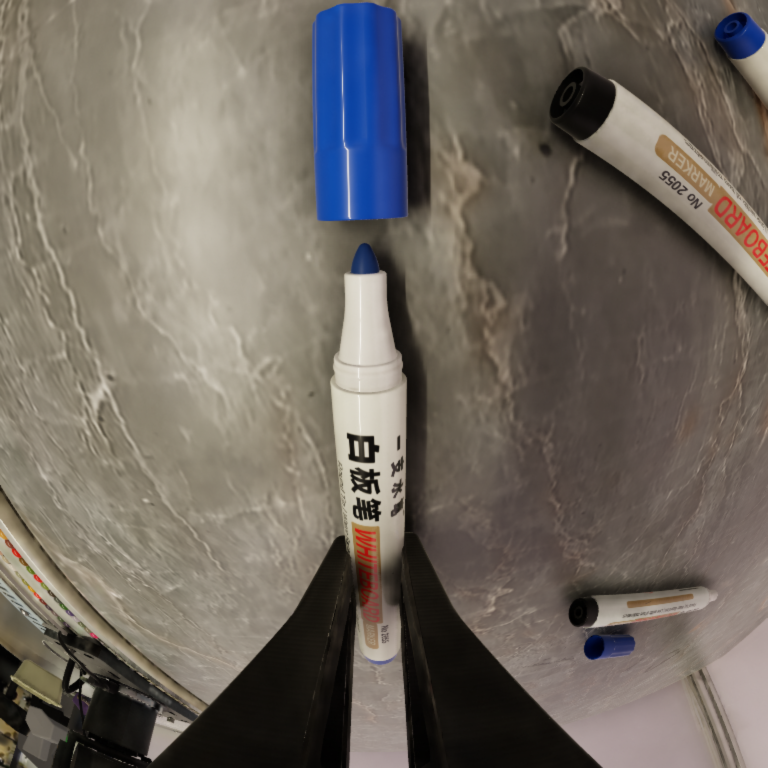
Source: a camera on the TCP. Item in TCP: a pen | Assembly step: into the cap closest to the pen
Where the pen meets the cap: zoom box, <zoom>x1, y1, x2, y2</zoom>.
<zoom>240, 170, 470, 400</zoom>
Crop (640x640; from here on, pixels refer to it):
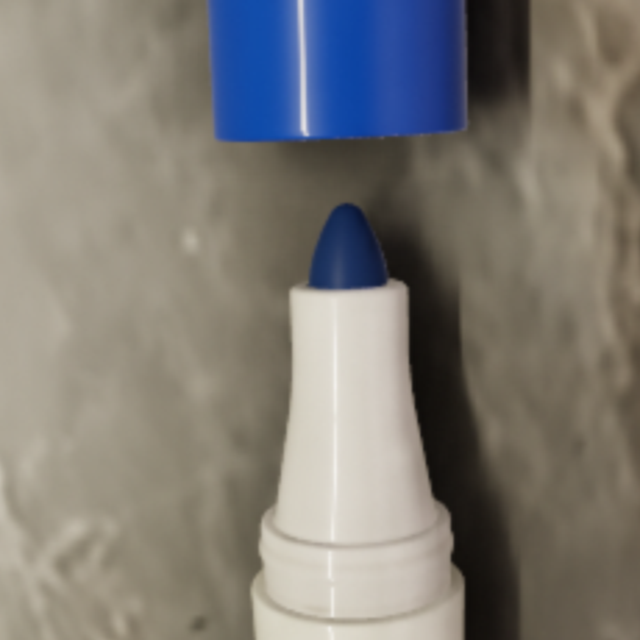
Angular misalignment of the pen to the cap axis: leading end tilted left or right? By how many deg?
1 deg right
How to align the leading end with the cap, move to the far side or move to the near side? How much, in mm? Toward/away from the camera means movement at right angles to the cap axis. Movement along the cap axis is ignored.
Hard to tell from this view: somewhere between 13 mm to the near side and 1 mm to the far side. I'd look again from closer, or from another side.
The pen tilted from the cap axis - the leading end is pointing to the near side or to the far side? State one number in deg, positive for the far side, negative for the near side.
4
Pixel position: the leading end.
[346, 203]
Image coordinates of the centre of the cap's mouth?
[341, 132]
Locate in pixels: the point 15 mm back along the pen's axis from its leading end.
[353, 448]
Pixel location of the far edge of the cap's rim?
[341, 127]
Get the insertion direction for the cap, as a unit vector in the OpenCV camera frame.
[-0.03, -0.88, -0.47]
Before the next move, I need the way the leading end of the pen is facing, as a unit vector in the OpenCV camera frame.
[-0.01, -0.91, -0.41]
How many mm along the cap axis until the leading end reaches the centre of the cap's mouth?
4 mm
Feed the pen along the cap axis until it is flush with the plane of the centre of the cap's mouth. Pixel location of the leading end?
[343, 130]
